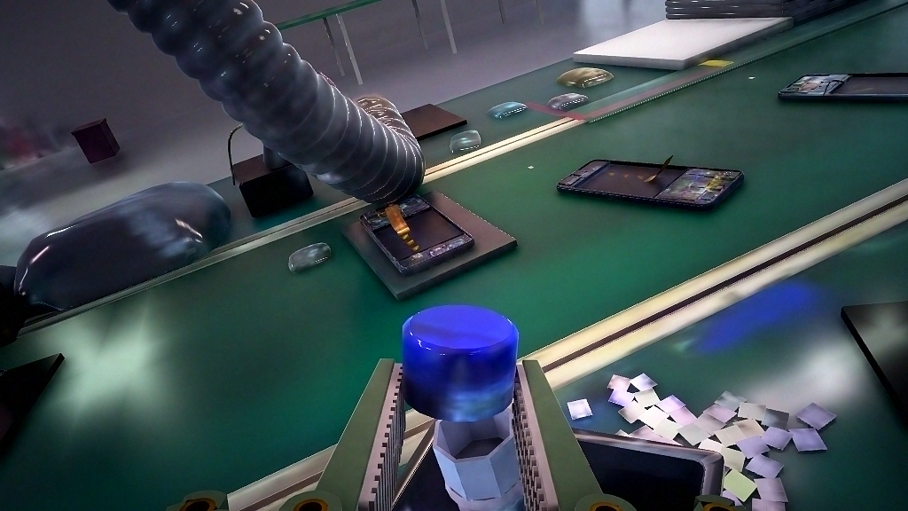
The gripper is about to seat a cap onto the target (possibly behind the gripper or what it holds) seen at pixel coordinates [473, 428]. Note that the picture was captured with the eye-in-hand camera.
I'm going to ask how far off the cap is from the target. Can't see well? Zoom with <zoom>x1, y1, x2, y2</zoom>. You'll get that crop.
<zoom>320, 251, 580, 511</zoom>
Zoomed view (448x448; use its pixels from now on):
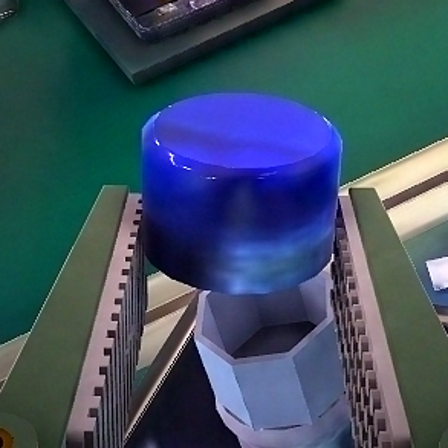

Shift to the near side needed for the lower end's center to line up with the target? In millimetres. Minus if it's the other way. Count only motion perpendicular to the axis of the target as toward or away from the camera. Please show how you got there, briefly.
Lower end at (237, 238), target at (264, 306)
Gap along the axis ≈ 21.1 mm
Pushed straight on, it lands at (264, 323)
Its miss has a component of 16.7 px to the near side
Scale that way ≈ 3.81 px/mm
Offset = 16.7 / 3.81 = 4.4 mm
Final answer: -4.4

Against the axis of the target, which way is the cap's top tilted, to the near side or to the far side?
Far side

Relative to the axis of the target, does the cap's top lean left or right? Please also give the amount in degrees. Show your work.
Lower end at (237, 238)
20 mm back along its center line: (241, 135)
If it were straight, that would be at (208, 149)
The difference has a component of 35.8 px right
At about 5.9 px/mm, that's 35.8 / 5.9 = 6.1 mm
Its top leans asin(6.1 / 20) = 18° that way, so its lower end points left
Final answer: Right, 18 degrees
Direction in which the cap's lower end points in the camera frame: [-0.03, 0.95, 0.31]
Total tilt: 19 degrees
